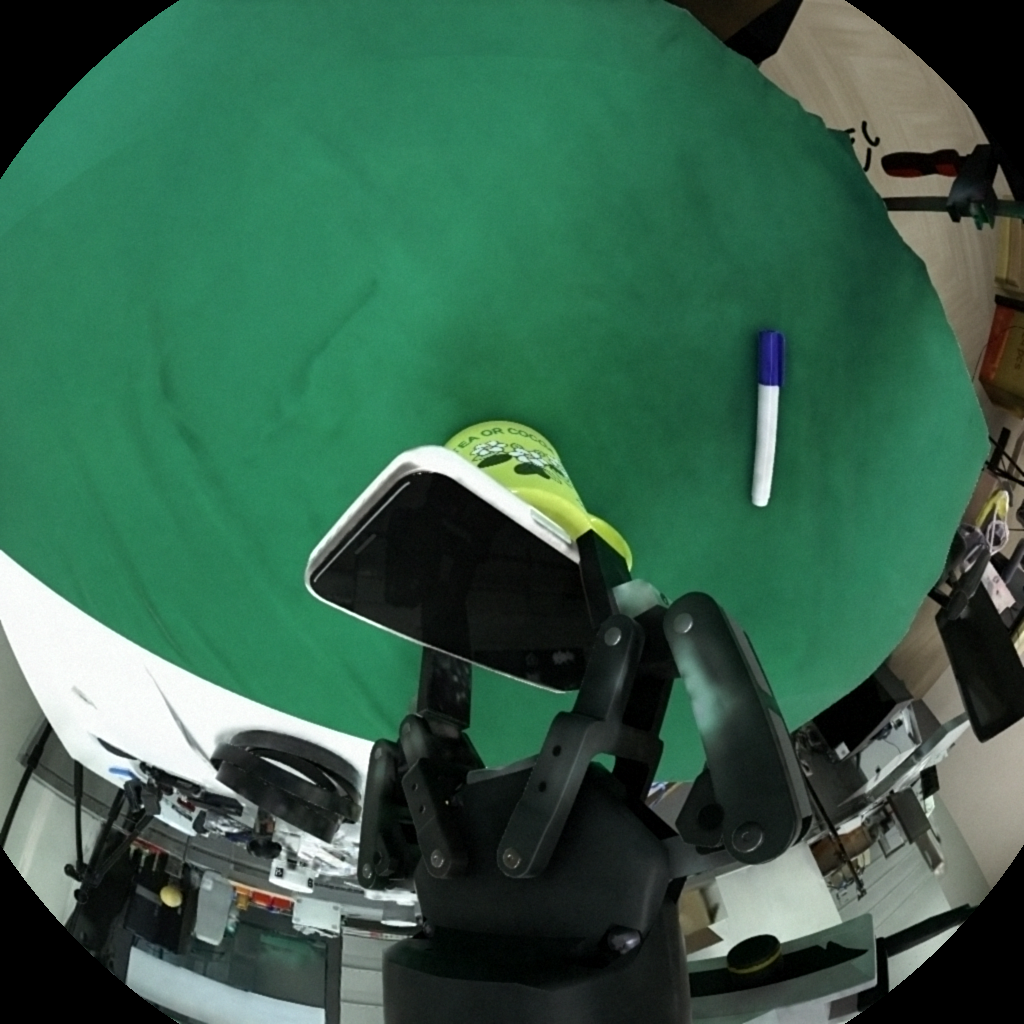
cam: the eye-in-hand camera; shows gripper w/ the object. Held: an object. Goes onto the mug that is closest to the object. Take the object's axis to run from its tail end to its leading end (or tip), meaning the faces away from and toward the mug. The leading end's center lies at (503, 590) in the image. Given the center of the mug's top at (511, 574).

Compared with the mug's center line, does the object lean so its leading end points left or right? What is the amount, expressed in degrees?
right, 2°
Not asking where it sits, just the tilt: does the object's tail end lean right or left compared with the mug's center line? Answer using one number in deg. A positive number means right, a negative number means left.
-2
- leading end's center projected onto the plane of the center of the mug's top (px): (498, 549)
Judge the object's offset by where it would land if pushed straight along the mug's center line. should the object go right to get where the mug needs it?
yes
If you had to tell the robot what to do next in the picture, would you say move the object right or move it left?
I'd say move it right.
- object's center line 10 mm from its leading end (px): (505, 613)
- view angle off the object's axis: 54°
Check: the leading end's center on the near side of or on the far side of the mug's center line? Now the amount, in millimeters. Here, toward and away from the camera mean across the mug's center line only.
near side, 14.3 mm
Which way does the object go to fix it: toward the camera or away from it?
Away from the camera, 14.3 mm.
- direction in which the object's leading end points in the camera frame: [-0.08, -0.68, 0.72]
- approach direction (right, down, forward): [-0.10, -0.47, 0.88]
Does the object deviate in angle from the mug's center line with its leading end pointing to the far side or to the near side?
near side
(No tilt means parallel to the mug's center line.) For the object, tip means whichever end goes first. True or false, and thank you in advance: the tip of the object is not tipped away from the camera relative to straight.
True
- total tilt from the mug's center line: 15°
